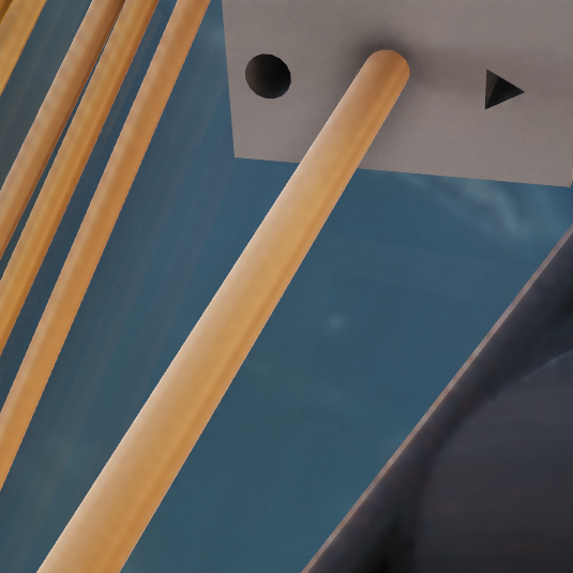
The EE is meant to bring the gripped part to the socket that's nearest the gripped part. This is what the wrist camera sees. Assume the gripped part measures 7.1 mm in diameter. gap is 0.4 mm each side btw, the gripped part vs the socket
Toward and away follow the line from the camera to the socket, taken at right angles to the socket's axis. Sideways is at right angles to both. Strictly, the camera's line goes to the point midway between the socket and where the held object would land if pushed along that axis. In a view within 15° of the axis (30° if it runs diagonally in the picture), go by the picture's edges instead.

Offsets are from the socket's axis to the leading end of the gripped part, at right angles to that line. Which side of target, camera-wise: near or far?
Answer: Near.

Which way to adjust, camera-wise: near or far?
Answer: Far.
